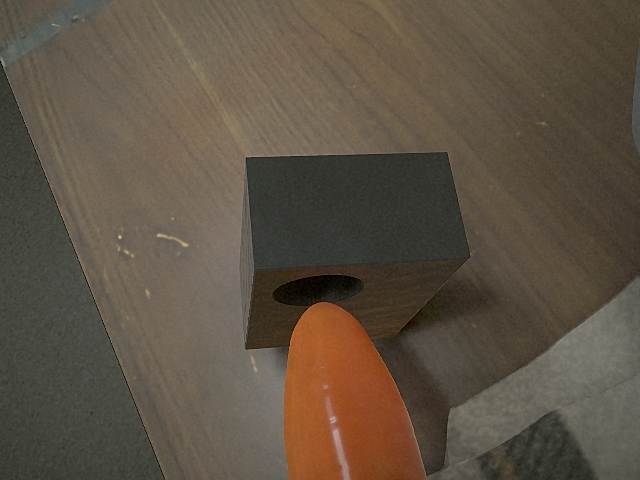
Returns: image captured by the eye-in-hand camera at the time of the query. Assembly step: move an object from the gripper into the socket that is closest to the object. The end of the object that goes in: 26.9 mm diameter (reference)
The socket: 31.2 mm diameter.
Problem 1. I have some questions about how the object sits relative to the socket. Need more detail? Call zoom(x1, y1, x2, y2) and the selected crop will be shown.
zoom(100, 160, 420, 480)
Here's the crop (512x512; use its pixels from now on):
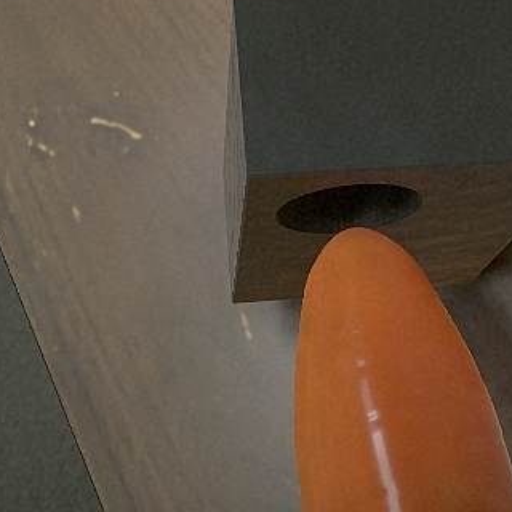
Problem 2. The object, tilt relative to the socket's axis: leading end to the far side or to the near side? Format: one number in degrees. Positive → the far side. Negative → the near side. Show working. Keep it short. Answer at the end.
Leading end at (351, 229)
30 mm back along its center line: (383, 379)
If it were straight, that would be at (369, 382)
The difference has a component of 0.1 px to the near side
At about 0.79 px/mm, that's 0.1 / 0.79 = 0.1 mm
Its back end leans asin(0.1 / 30) = 0° that way
Answer: 0
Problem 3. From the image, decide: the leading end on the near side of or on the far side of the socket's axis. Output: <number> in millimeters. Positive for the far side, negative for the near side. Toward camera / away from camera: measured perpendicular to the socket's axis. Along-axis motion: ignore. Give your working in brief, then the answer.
Leading end at (351, 229), socket at (349, 210)
Gap along the axis ≈ 5.7 mm
Pushed straight in, it lands at (347, 202)
Its miss has a component of 7.4 px to the near side
Scale that way ≈ 1.53 px/mm
Offset = 7.4 / 1.53 = 4.8 mm
Answer: -4.8
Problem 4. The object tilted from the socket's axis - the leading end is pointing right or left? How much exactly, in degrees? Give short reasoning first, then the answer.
Leading end at (351, 229)
30 mm back along its center line: (383, 379)
If it were straight, that would be at (369, 382)
The difference has a component of 14.7 px right
At about 5.32 px/mm, that's 14.7 / 5.32 = 2.8 mm
Its back end leans asin(2.8 / 30) = 5° that way, so its leading end points left
Answer: 5° left
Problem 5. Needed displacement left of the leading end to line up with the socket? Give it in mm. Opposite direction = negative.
-0.1
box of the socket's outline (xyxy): [275, 183, 422, 233]
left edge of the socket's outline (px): (274, 219)
